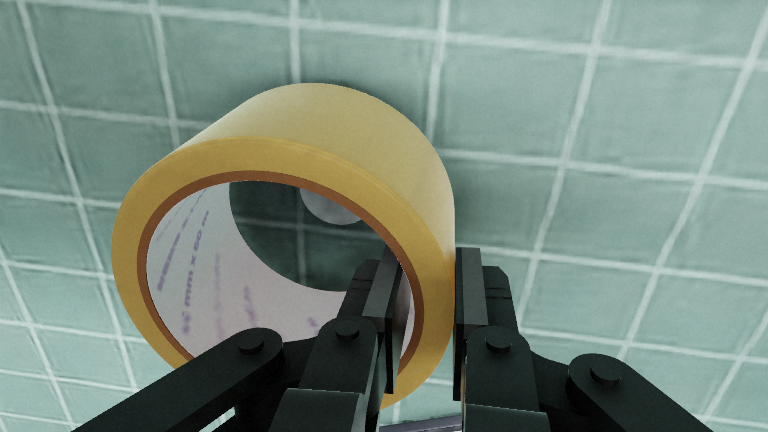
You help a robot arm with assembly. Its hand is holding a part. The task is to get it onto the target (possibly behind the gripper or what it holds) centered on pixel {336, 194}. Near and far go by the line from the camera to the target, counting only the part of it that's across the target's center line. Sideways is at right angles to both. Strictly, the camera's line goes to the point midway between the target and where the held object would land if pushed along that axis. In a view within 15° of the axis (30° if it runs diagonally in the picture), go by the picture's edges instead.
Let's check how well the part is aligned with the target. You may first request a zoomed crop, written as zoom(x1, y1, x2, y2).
zoom(130, 0, 540, 410)
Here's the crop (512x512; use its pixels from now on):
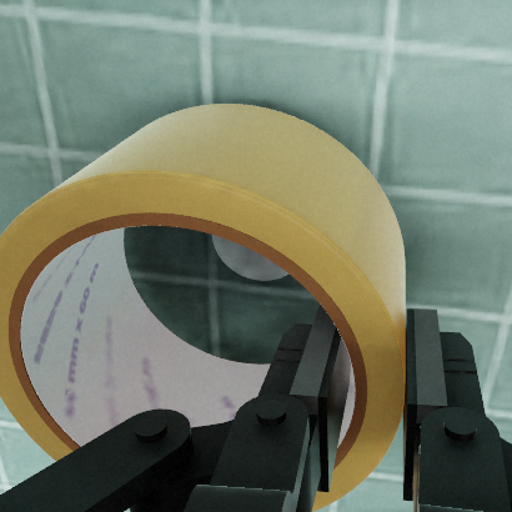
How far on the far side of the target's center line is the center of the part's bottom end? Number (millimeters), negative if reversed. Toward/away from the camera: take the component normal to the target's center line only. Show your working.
Leading end at (244, 263), target at (257, 242)
Gap along the axis ≈ 2.4 mm
Pushed straight on, it lands at (245, 260)
Its miss has a component of 20.8 px further from the camera
Scale that way ≈ 2.9 px/mm
Offset = 20.8 / 2.9 = 7.2 mm
Answer: 7.2
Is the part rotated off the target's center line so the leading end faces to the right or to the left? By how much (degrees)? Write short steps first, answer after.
Leading end at (244, 263)
50 mm back along its center line: (190, 369)
If it were straight, that would be at (193, 372)
The difference has a component of 3.8 px to the left
At about 4.53 px/mm, that's 3.8 / 4.53 = 0.8 mm
Its back end leans asin(0.8 / 50) = 1° that way, so its leading end points to the right
Answer: right, 1°
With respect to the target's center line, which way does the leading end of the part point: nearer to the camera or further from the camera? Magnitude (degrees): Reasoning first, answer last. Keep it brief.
Leading end at (244, 263)
50 mm back along its center line: (190, 369)
If it were straight, that would be at (193, 372)
The difference has a component of 1.3 px nearer to the camera
At about 3.36 px/mm, that's 1.3 / 3.36 = 0.4 mm
Its back end leans asin(0.4 / 50) = 0° that way
Answer: 0°
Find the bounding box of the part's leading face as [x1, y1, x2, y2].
[91, 103, 404, 388]
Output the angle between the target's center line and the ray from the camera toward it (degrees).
30°
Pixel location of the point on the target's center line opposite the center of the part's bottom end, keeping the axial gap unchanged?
(255, 246)
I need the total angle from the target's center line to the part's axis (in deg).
1°
